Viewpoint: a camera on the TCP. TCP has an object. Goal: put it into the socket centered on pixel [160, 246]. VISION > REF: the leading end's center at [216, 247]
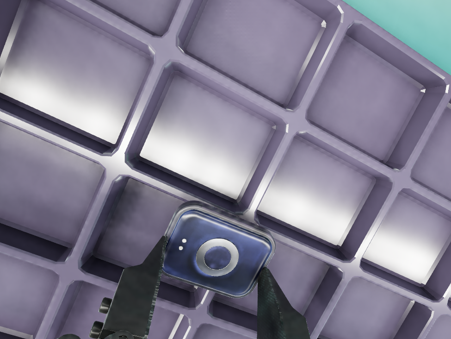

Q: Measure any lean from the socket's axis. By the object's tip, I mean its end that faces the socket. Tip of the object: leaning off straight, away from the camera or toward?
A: Toward
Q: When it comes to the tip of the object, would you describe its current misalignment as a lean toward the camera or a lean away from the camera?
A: Toward
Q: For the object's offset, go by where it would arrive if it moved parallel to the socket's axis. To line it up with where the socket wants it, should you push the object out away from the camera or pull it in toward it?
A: Push out
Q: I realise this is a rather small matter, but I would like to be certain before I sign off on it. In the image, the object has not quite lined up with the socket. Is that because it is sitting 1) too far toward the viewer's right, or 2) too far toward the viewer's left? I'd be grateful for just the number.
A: 1
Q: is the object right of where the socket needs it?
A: yes
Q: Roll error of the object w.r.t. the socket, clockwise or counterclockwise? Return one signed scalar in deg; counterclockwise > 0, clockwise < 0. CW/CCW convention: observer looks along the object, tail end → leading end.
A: +0.6
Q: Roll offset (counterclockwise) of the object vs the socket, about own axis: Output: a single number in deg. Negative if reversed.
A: +0.6
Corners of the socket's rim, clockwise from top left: [117, 170], [241, 224], [197, 312], [74, 269]
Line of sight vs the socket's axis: 20.3 degrees
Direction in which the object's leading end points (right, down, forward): [-0.18, -0.35, 0.92]
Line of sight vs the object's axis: 27.4 degrees
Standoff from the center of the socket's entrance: 17.0 mm
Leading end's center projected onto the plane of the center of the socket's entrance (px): [214, 236]
